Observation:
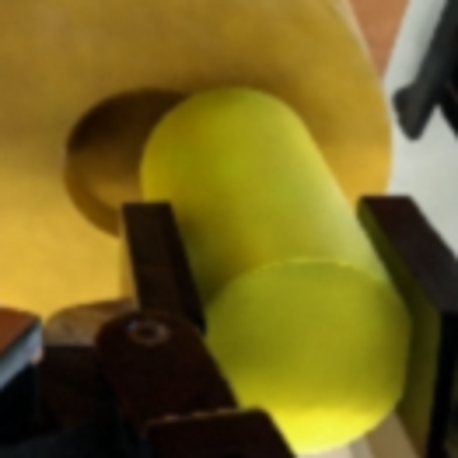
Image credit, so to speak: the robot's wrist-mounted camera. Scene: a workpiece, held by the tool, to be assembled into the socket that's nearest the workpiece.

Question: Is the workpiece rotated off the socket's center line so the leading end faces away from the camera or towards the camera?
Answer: away

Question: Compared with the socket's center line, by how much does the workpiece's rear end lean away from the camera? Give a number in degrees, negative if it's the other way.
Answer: -3.6

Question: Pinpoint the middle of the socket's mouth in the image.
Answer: [150, 168]

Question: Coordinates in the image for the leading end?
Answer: [227, 167]

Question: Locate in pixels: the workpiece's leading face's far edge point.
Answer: [230, 243]

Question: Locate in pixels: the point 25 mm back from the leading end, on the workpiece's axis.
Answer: [250, 236]

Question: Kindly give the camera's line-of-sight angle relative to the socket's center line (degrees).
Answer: 29.1

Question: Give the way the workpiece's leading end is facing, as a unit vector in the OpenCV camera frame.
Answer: [-0.02, -0.43, 0.90]

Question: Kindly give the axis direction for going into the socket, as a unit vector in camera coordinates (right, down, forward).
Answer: [0.07, -0.49, 0.87]

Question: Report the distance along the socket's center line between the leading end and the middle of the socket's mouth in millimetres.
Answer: 1.6 mm

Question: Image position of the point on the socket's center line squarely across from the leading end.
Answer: [150, 173]

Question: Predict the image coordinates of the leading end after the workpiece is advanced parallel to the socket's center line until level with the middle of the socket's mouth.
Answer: [226, 162]
